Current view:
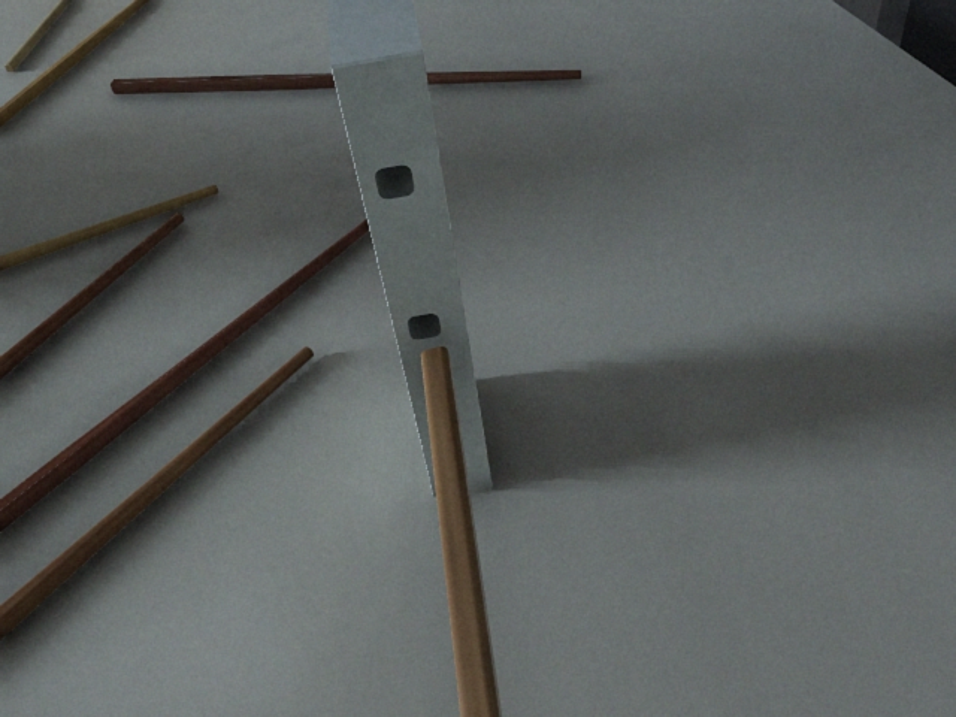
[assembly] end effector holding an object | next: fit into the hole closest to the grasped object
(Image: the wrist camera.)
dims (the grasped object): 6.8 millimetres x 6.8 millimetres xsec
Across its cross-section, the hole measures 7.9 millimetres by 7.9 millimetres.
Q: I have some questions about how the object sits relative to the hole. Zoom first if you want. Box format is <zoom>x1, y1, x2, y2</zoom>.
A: <zoom>360, 270, 520, 430</zoom>
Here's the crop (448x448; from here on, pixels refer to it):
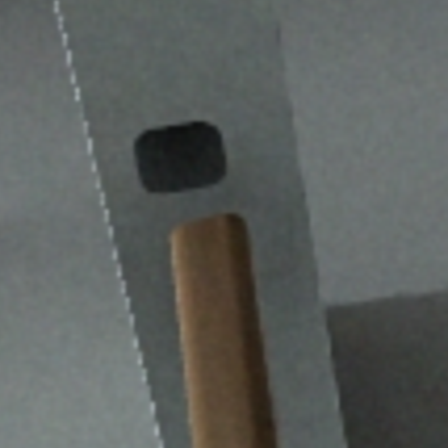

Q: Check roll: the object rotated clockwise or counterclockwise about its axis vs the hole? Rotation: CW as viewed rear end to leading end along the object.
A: Counterclockwise

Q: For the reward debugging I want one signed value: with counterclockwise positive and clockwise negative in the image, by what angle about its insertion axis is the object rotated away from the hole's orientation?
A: 6°

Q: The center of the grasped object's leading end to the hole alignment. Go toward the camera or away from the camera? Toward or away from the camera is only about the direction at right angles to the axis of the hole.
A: Toward

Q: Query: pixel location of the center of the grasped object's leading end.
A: [212, 238]

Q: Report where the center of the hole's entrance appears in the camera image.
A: [180, 158]

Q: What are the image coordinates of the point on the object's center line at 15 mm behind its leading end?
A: [228, 363]

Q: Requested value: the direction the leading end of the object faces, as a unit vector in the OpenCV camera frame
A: [-0.12, -0.70, 0.71]

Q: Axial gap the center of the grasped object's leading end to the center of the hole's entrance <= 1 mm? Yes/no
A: No

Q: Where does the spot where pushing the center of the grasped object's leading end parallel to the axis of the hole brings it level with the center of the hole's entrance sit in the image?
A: [204, 184]

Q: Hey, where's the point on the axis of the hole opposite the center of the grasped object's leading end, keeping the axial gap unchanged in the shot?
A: [188, 212]
